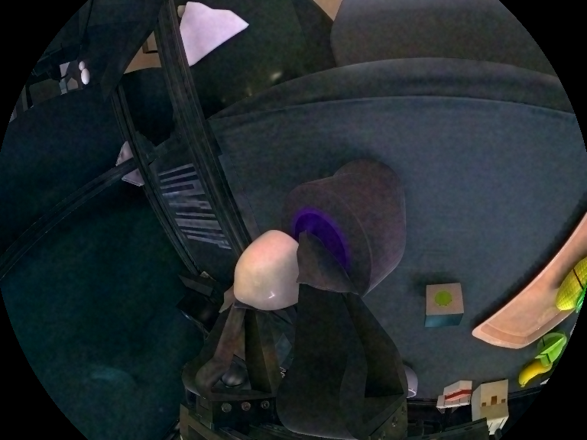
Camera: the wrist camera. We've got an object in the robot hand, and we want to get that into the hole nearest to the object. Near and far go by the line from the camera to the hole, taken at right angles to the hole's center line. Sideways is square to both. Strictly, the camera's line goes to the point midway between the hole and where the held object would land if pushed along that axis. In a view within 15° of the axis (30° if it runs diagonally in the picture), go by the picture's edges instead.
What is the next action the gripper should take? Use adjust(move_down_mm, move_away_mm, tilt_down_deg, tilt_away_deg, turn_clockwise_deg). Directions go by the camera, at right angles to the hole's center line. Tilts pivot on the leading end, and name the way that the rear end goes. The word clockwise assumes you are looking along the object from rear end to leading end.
adjust(-0.1, -4.6, -6, 7, 0)
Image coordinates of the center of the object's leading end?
(286, 264)
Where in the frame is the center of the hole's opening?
(317, 248)
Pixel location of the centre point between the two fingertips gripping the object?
(278, 251)
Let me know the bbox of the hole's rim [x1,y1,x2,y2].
[294, 213, 345, 281]
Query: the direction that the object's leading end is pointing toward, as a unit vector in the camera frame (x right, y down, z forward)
[0.69, -0.34, 0.64]
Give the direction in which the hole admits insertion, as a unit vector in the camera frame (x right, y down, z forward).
[0.80, -0.30, 0.53]
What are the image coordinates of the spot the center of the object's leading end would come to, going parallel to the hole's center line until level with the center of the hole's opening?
(313, 250)
